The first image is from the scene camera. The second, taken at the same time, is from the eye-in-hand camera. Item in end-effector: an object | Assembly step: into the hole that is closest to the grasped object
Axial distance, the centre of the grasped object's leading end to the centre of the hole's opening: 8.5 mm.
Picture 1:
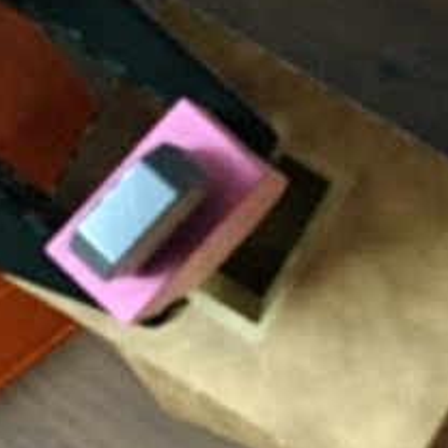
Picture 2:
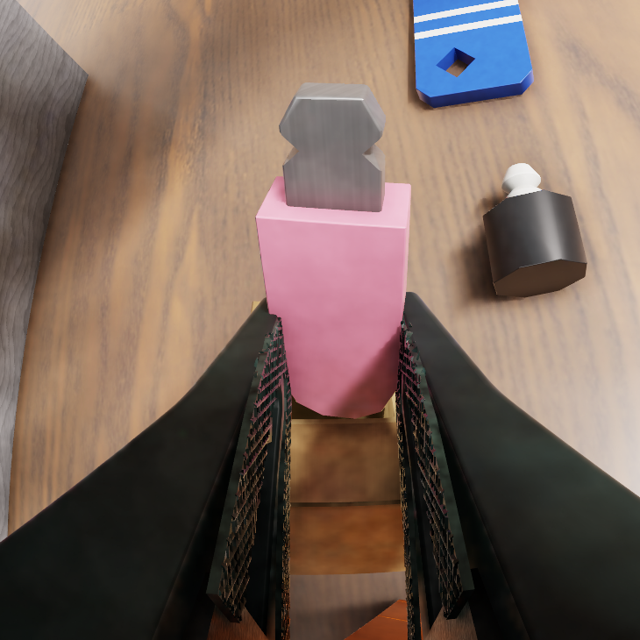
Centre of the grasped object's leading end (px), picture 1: (207, 212)
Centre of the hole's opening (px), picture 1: (259, 233)
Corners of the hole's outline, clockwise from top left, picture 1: (260, 139), (341, 187), (258, 326), (177, 278)
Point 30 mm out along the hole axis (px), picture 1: (250, 263)
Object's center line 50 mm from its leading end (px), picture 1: (143, 211)
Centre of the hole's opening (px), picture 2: (339, 397)
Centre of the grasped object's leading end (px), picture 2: (343, 394)
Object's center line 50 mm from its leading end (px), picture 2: (334, 154)
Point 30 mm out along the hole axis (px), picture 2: (344, 279)
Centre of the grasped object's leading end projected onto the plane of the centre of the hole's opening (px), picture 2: (342, 422)
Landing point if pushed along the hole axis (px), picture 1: (211, 206)
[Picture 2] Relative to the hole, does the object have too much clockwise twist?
Yes.
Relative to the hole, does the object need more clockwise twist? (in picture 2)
No.
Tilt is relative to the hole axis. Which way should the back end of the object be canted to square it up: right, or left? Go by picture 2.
It should be canted right.
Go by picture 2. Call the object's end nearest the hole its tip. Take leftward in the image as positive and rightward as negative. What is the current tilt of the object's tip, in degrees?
-3.0°
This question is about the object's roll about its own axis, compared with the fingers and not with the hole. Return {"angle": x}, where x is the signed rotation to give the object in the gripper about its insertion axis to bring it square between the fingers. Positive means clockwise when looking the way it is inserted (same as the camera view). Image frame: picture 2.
{"angle": -9.8}
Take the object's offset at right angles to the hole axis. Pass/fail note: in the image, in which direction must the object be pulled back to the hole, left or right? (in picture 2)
Left
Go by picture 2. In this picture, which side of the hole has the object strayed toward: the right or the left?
It has strayed toward the right.
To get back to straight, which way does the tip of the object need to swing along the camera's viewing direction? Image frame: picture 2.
Toward the camera
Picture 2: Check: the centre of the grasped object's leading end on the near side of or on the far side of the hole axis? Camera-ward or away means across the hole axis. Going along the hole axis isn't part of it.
Near side
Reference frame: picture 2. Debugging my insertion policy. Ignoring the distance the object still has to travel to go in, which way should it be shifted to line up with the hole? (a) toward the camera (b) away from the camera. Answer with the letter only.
b
